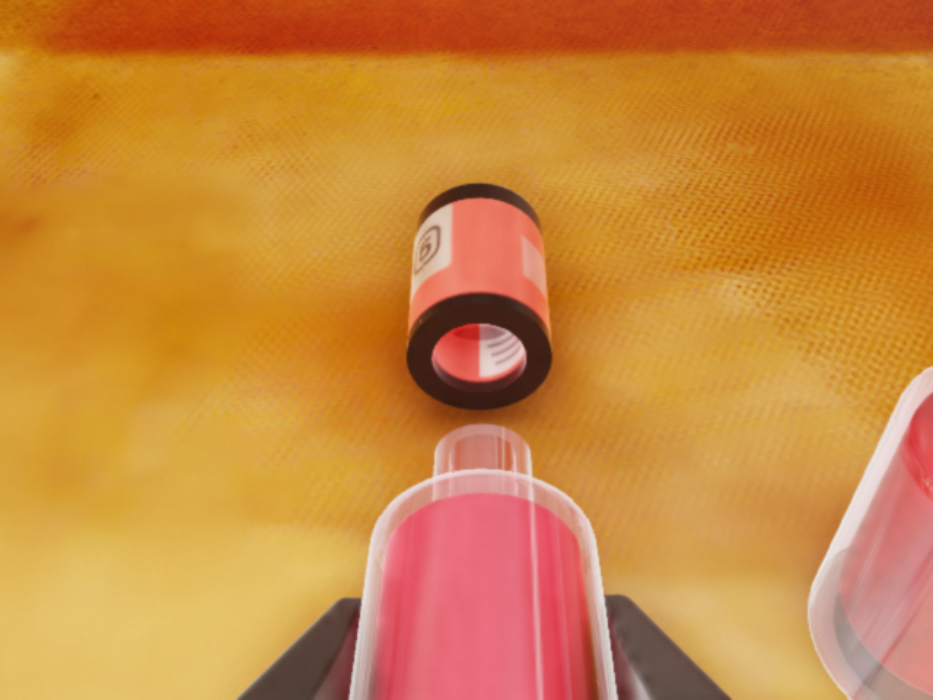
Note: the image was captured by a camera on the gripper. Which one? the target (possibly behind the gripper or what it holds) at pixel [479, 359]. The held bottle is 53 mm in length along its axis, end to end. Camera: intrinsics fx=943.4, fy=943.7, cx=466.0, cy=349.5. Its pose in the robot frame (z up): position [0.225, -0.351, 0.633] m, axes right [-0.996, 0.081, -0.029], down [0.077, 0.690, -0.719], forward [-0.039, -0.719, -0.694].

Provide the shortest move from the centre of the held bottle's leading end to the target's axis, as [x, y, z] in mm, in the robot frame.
[0.3, -0.1, 1.6]

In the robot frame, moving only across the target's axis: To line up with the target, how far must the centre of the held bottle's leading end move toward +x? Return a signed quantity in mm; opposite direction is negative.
0.3

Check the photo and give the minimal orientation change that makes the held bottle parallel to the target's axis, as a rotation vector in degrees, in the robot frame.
[0, 0, 0]

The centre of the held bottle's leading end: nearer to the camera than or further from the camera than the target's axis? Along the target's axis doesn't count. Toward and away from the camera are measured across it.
Further

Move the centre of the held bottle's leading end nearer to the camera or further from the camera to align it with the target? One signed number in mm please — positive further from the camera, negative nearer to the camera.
-1.6

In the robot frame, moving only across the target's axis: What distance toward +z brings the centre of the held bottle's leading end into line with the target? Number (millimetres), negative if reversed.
1.6

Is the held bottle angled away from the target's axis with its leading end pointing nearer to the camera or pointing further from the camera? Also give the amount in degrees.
0°

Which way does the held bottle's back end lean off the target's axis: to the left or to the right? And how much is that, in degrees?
0°

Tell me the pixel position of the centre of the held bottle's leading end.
(482, 456)

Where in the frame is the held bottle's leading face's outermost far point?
(482, 487)

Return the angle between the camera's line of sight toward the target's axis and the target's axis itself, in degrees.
43

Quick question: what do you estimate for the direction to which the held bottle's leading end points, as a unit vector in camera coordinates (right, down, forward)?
[0.01, -0.67, 0.74]

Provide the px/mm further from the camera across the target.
4.9

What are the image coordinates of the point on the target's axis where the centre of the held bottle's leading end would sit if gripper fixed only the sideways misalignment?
(479, 449)

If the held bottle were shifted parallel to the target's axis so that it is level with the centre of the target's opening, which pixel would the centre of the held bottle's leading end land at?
(481, 367)
